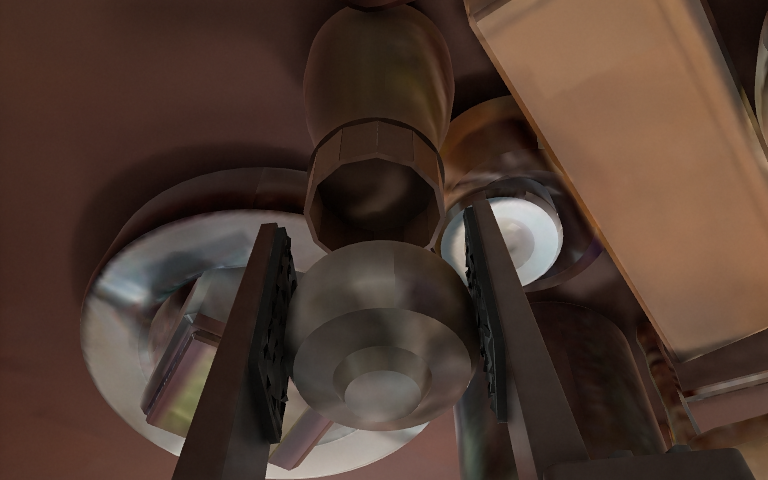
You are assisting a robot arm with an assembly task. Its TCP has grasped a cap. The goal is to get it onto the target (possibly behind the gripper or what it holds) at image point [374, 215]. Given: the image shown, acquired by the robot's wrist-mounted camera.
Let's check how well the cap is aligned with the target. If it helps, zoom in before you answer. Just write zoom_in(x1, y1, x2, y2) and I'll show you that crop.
zoom_in(140, 30, 500, 390)
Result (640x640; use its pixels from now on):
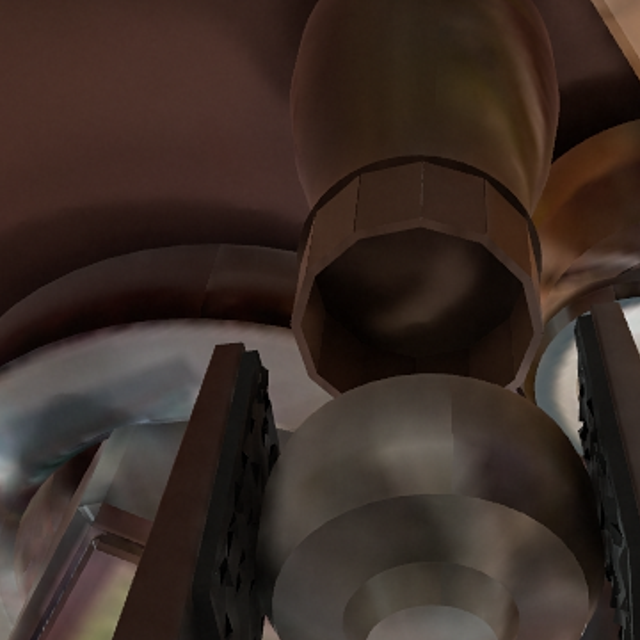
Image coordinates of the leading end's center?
(428, 497)
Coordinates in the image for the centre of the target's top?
(417, 329)
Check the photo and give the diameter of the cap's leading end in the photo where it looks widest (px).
316
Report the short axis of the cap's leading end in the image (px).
235
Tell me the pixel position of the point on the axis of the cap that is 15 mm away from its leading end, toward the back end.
(430, 581)
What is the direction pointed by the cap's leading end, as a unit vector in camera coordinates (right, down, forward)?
[-0.02, -0.60, 0.80]
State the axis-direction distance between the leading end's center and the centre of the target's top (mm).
30.1
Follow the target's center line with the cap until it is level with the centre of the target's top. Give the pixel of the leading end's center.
(430, 364)
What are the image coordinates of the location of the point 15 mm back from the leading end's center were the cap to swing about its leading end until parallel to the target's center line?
(427, 579)
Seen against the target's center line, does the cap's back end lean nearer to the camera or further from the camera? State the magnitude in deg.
1 degree further
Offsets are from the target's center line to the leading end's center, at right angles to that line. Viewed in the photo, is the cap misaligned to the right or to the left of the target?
Right
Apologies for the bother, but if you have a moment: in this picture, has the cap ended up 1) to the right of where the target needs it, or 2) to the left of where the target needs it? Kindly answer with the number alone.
1
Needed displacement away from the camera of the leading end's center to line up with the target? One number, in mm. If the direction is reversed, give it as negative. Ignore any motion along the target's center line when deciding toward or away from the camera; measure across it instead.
-6.2
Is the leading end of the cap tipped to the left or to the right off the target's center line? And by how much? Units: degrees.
1 degree left
